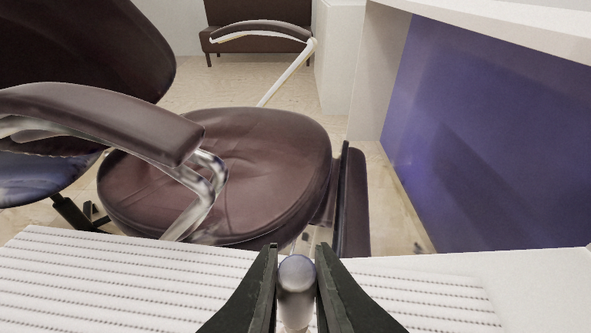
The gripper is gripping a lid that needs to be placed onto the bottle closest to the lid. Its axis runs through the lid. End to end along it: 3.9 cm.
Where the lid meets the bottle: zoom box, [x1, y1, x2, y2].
[240, 230, 340, 330]
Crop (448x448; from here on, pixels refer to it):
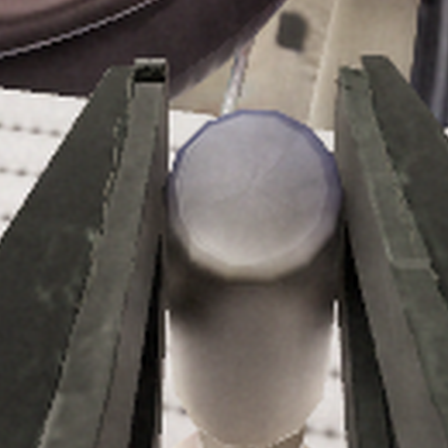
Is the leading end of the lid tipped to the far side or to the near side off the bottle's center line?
Far side
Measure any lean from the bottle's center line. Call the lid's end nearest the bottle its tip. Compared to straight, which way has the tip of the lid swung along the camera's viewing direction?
Away from the camera
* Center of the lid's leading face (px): (250, 361)
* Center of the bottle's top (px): (251, 416)
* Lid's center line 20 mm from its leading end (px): (251, 282)
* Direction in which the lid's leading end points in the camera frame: [-0.01, 0.75, 0.66]
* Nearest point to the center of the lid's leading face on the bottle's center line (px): (251, 363)
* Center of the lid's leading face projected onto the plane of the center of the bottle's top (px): (250, 414)
